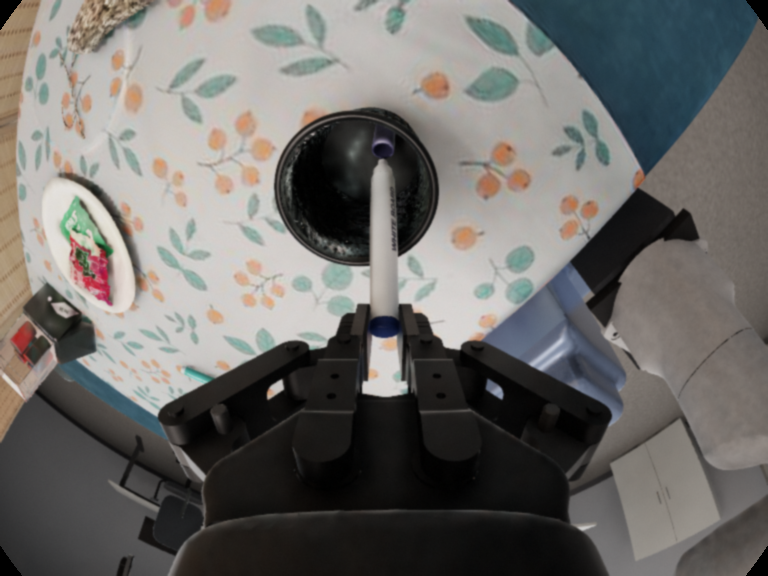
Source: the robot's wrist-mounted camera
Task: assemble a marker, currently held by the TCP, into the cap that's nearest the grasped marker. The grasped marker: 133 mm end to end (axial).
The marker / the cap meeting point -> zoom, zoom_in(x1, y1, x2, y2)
zoom_in(330, 120, 430, 220)
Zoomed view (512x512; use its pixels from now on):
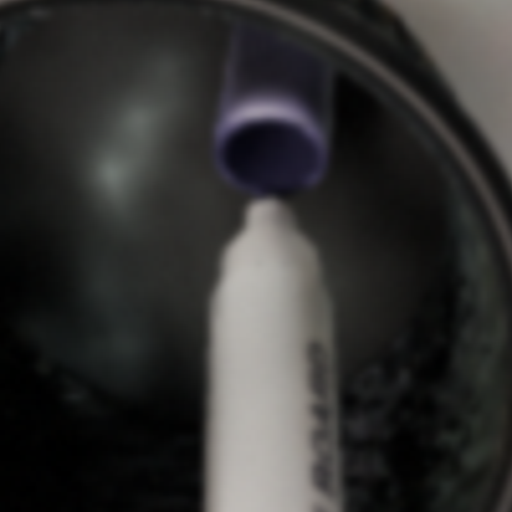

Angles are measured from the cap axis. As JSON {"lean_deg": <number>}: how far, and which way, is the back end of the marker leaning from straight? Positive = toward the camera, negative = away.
{"lean_deg": 9}

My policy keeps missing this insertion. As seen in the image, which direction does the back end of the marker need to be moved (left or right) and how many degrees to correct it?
Left, 4 degrees

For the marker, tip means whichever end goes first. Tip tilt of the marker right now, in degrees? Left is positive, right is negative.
+4°

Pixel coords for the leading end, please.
[269, 192]

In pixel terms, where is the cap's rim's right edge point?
[319, 162]

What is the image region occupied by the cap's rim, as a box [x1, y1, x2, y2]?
[222, 122, 319, 191]

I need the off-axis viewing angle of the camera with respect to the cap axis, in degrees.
43

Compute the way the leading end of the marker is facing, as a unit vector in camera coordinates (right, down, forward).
[-0.01, -0.86, 0.52]

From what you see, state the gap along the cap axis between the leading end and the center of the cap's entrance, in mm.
4

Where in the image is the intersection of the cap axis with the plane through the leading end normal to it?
[268, 174]

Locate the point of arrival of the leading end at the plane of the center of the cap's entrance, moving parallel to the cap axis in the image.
[271, 174]

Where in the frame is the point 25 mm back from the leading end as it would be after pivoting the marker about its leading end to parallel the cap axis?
[254, 324]
